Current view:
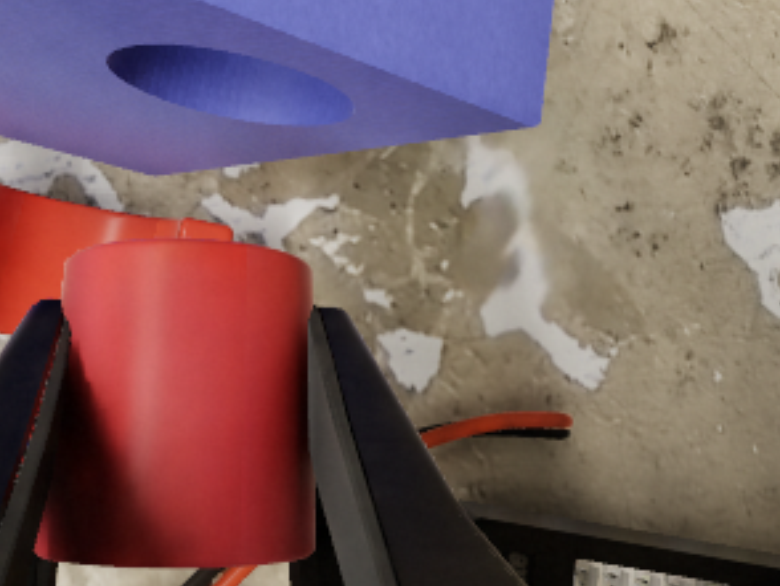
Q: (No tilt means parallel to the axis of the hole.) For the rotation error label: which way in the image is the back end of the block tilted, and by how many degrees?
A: Right, 9°
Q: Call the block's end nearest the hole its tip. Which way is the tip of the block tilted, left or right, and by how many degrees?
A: Left, 9 degrees
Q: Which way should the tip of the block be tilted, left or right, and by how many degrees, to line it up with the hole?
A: Right, 9 degrees
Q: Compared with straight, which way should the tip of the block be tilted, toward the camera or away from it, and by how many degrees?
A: Toward the camera, 10°
